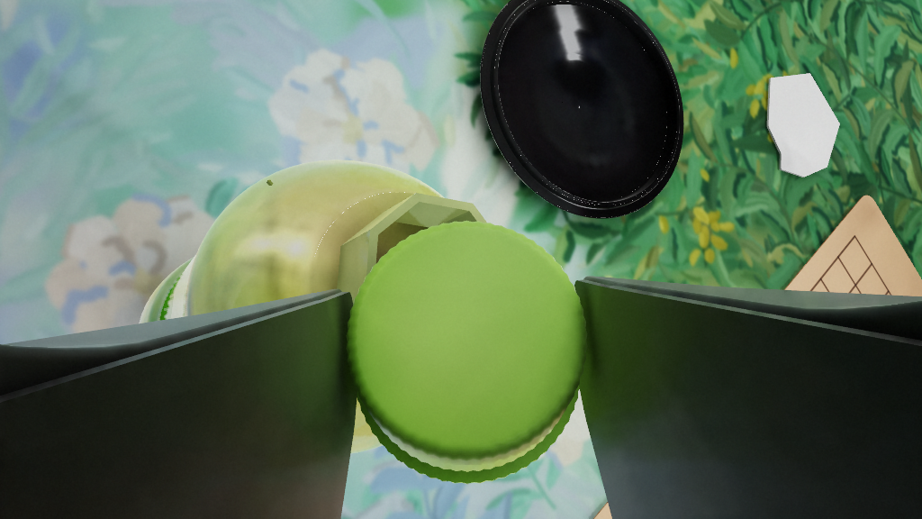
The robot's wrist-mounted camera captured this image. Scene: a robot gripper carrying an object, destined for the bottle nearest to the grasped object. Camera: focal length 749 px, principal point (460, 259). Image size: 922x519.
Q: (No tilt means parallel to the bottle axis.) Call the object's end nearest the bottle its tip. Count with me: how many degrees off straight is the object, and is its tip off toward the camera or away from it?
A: 25 degrees, away from the camera.
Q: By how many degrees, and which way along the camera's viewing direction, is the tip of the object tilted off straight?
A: 25° away from the camera
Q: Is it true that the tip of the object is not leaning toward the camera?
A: Yes
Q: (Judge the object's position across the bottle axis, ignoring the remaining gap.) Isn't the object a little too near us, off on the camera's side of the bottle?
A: Yes
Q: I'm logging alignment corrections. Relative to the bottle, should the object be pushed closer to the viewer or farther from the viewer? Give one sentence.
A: It should be pushed farther from the viewer.
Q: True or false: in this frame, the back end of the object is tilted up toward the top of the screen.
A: True
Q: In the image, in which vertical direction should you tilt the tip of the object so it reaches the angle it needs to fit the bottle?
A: Up
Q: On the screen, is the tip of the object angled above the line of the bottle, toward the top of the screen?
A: No
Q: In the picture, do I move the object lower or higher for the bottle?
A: Move it higher in the picture.
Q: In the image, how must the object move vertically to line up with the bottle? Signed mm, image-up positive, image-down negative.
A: +14.6 mm
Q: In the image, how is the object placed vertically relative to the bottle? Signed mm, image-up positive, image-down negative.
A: -14.6 mm
